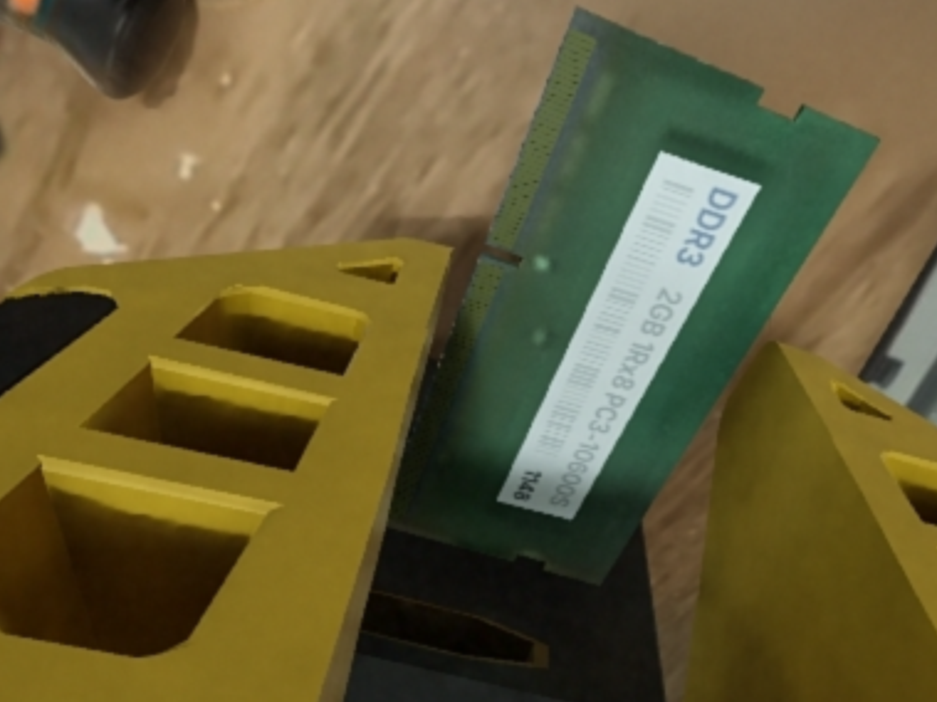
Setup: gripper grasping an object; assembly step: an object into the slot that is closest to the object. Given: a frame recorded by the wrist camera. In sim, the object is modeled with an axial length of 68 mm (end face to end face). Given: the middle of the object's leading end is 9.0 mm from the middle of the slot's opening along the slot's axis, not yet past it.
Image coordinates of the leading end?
x=491, y=553
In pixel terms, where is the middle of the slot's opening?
x=406, y=620
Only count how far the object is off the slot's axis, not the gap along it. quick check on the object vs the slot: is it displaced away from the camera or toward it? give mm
away from the camera, 7 mm
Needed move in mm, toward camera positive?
7 mm
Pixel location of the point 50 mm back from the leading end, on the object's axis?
x=649, y=241
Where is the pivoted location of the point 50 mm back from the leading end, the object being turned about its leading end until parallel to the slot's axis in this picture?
x=634, y=213
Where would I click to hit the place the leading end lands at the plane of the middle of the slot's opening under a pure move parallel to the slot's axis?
x=471, y=601
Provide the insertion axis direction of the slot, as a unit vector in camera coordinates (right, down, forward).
[-0.35, 0.85, 0.40]
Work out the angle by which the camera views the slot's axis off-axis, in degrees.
43 deg
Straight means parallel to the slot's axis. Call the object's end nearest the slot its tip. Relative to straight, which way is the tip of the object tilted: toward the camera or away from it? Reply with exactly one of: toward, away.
away
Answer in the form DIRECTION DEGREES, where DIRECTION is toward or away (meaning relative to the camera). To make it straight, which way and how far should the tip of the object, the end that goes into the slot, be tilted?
toward 7
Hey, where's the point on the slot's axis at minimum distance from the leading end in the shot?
x=426, y=569
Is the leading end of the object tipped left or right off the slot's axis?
Left
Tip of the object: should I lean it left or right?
Right.
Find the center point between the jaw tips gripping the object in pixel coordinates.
x=594, y=340
